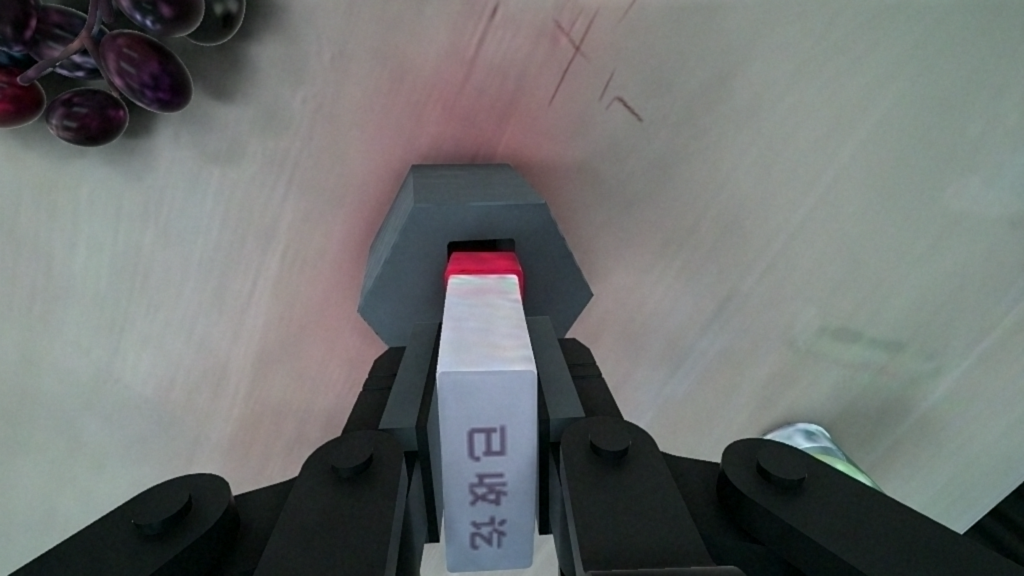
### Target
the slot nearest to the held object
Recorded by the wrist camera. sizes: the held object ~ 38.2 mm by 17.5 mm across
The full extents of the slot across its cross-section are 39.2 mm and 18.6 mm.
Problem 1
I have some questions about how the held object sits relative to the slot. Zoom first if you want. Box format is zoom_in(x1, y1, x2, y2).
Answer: zoom_in(270, 86, 760, 576)
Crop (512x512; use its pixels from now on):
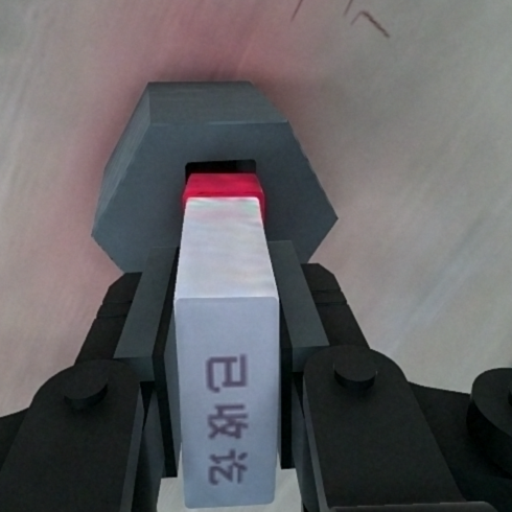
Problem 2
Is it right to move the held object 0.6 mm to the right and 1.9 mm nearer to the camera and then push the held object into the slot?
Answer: Not yet. Tilt the held object's back end 5° to the right and 12° further from the camera, pivoting on its leading end. Then make that move, and slide it straight in.
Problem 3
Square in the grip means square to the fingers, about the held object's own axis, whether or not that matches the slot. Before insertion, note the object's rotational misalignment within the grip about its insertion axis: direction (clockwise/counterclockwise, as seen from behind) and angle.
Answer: Clockwise, 2°
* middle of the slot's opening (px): (221, 228)
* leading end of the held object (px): (223, 243)
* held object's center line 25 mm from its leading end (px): (224, 282)
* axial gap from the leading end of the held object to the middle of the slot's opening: 5.0 mm
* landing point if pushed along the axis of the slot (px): (221, 234)
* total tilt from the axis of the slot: 13°
